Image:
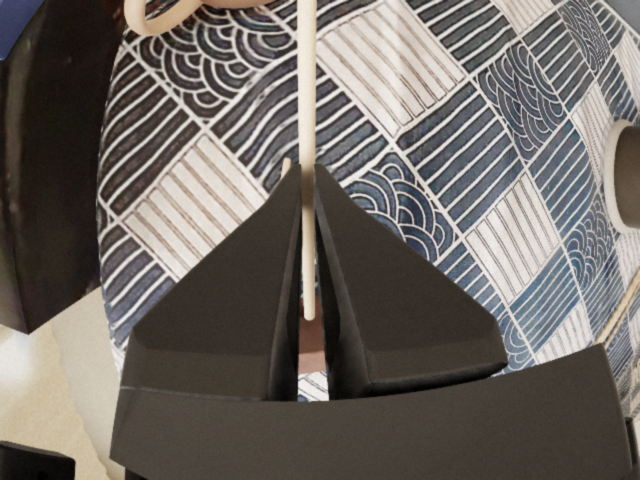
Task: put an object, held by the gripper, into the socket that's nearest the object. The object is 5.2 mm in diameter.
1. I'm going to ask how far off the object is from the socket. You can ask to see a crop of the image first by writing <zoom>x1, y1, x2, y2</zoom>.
<zoom>270, 260, 370, 360</zoom>
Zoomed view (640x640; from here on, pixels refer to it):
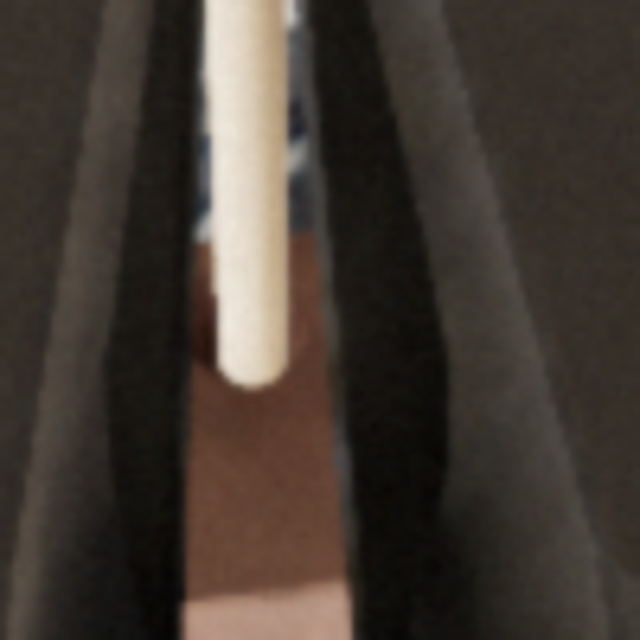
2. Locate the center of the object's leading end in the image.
(253, 363)
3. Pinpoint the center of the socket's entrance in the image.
(239, 325)
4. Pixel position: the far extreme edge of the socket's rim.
(251, 274)
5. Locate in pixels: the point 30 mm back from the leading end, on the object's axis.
(247, 88)
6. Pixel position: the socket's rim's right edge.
(305, 340)
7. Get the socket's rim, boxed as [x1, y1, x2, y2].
[173, 272, 304, 379]
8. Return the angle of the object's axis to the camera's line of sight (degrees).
37°
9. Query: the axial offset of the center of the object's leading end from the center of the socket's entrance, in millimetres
5 mm
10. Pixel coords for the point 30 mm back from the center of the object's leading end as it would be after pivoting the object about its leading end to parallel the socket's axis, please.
(318, 95)
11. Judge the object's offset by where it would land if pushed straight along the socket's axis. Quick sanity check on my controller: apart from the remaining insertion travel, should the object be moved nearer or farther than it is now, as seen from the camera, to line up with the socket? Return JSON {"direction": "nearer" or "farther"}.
{"direction": "farther"}
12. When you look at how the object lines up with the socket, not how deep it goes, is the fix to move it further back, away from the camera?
Yes
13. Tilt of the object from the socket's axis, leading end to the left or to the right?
Right
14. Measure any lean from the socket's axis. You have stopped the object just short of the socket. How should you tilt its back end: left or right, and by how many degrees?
Right, 9°
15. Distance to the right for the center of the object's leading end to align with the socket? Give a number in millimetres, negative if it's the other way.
-2
